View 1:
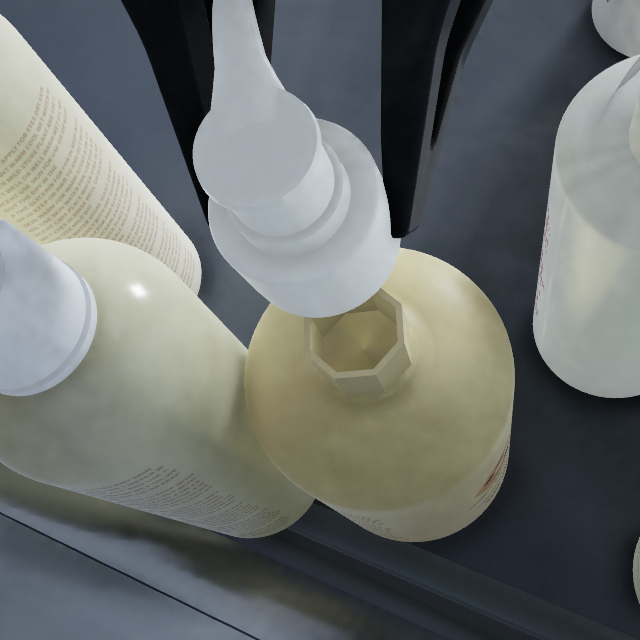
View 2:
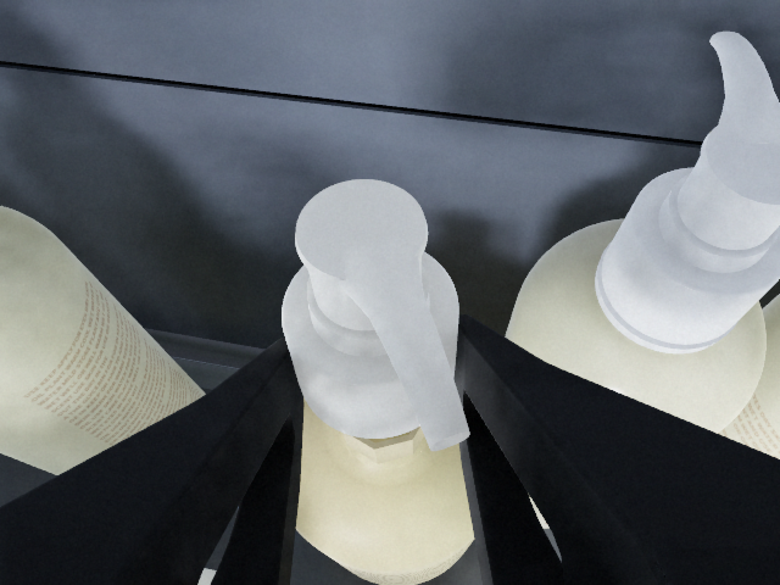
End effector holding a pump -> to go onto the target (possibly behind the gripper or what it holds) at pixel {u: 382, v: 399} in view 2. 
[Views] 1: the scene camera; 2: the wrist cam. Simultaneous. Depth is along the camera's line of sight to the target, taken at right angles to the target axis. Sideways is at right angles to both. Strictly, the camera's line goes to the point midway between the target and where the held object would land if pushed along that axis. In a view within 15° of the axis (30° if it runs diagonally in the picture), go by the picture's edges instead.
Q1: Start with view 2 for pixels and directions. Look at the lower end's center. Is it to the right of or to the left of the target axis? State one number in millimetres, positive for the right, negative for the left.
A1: 0.1
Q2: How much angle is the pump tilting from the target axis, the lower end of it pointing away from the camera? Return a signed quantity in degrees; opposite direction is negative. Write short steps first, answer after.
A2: If it were straight, the pump would be seen about 21° from end-on
It's seen about 28° from end-on
Its rear end leans 28 - 21 = 7° further from the camera, so its lower end points nearer to the camera
Answer: -7
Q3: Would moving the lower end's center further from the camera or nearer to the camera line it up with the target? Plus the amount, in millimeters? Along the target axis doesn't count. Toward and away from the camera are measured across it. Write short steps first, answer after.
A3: View 2: lower end at x=376, y=363, target at x=382, y=399
View 1: lower end at x=320, y=239, target at x=353, y=328
Let g be the gap along the axis, d the offset away from view 2's camera, and s the offset to the right in view 2
s ≈ 0.1 mm
In view 2 it looks 6.7 mm out along the axis: 0.31 g + 0.95 d = 6.7
In view 1 it looks 17.2 mm out along the axis: 0.36 g - 0.83 d + 0.42 s = 17.2
Solving: g = 36.5 mm, d = -4.9 mm
Answer: further, 4.9 mm
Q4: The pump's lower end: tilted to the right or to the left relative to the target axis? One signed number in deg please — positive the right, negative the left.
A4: -1
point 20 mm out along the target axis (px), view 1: x=336, y=295
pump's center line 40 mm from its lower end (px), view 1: x=252, y=144
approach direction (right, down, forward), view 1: [0.20, 0.34, 0.92]
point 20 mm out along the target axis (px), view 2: x=377, y=370
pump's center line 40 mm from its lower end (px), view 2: x=360, y=224
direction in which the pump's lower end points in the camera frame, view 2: [0.04, 0.56, 0.83]
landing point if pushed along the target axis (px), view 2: x=385, y=418
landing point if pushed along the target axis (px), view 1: x=353, y=308
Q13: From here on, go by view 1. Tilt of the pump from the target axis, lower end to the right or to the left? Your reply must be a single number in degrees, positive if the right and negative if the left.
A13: 4
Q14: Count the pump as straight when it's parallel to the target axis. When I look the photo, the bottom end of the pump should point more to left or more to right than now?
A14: left
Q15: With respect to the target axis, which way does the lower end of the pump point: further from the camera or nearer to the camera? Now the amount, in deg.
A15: further, 5°
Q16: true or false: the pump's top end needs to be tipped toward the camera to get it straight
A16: false
